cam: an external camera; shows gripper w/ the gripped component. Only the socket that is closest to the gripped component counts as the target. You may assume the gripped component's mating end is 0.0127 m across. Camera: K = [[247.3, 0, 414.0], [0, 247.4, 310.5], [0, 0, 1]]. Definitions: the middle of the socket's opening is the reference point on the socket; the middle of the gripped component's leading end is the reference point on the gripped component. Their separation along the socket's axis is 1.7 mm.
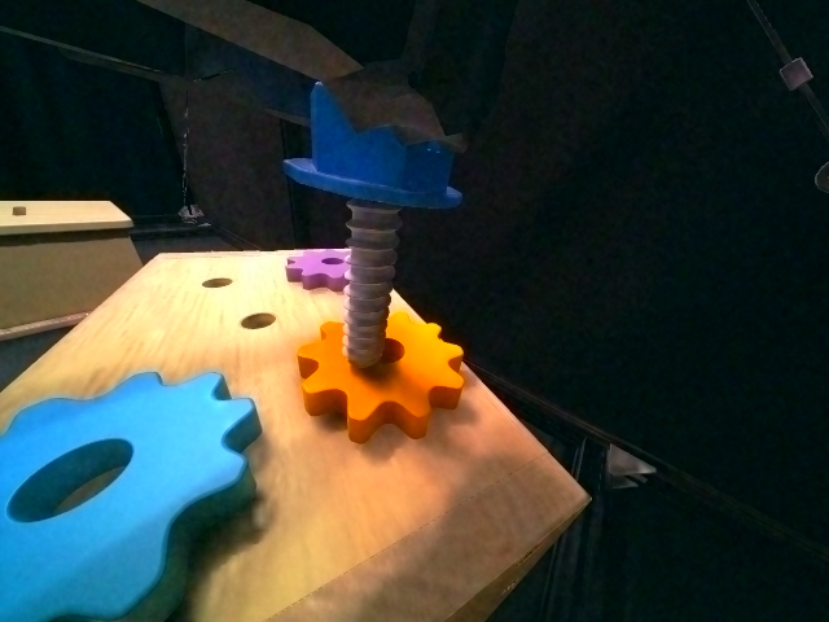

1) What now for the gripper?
Tilt the gripped component's rear end 4° to the left and 4° away from the viewer, pivoting on its bottom. Shift the gripped component 0.62 cm to the right and 0.50 cm away from the viewer. Then slide it straight in.
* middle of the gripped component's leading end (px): (364, 355)
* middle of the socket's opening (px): (384, 349)
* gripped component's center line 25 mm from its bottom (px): (371, 281)
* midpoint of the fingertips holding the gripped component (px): (415, 105)
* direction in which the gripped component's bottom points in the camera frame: [-0.17, 0.83, 0.53]
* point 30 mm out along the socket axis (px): (389, 261)
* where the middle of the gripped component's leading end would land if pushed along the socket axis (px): (364, 359)
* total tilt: 5°
